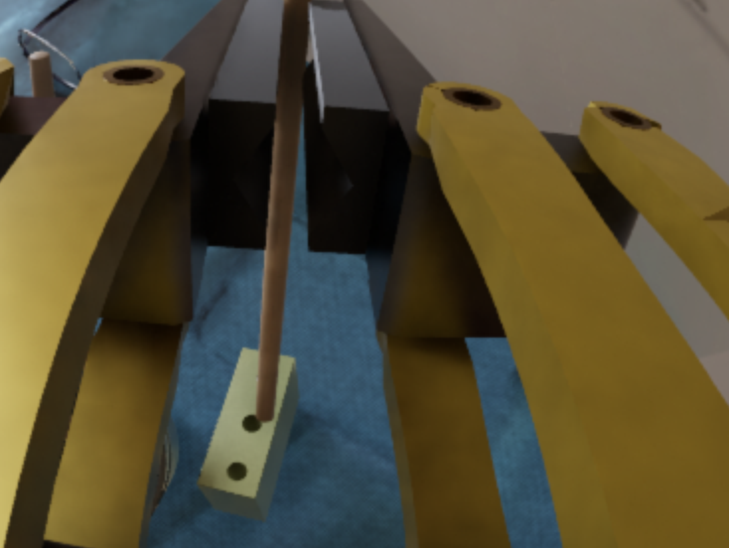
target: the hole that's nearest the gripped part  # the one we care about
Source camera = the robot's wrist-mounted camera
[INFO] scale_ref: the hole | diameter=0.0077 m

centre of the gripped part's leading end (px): (264, 415)
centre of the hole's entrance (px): (251, 423)
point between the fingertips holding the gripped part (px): (293, 43)
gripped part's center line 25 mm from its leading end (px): (267, 373)
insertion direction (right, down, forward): [0.06, 0.72, 0.69]
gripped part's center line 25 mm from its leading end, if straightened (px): (257, 386)
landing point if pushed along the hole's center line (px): (266, 424)

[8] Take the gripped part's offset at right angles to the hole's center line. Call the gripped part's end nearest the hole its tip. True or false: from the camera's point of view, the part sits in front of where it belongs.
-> True

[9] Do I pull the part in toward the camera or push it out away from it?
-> Push it out away from the camera, 2.0 mm.

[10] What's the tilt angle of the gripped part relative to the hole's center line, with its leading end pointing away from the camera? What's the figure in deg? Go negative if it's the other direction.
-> -10

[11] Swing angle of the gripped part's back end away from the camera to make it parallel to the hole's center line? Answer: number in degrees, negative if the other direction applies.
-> -10

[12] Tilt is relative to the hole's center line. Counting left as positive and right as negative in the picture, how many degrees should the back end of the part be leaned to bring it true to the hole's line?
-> 10°

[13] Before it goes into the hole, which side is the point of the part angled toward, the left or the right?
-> It's angled toward the left.
